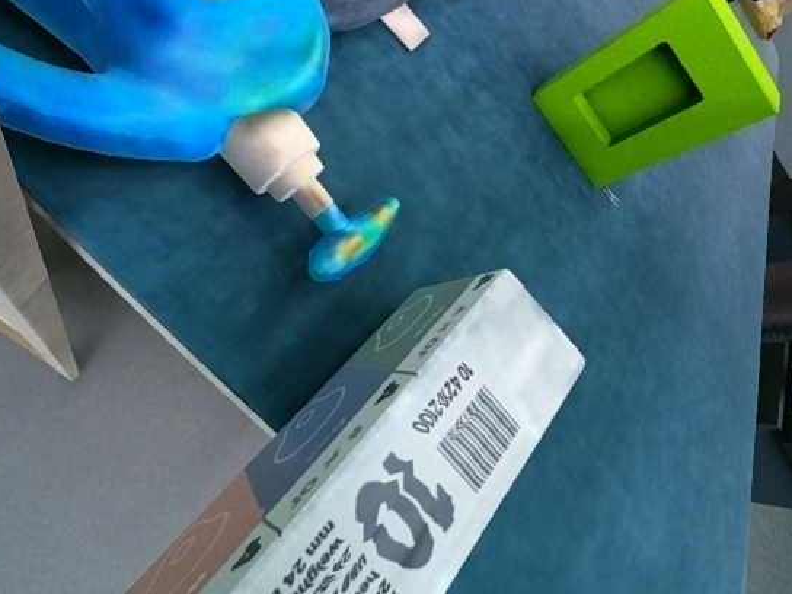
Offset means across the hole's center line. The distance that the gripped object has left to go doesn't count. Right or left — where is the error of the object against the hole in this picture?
Left
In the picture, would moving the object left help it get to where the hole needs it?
No
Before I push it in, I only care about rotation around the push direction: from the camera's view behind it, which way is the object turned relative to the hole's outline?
Counterclockwise
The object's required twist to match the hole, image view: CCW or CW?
CW
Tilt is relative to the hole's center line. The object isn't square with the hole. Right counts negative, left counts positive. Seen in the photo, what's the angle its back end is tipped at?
6.9°
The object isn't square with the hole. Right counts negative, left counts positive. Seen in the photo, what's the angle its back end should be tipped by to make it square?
-6.9°
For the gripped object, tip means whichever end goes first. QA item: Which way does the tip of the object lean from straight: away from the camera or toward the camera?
The tip leans 6.9° toward the camera.
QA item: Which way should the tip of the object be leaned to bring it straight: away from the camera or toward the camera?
The tip should be leaned 6.9° away from the camera.
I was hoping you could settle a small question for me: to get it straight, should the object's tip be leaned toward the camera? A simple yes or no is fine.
No
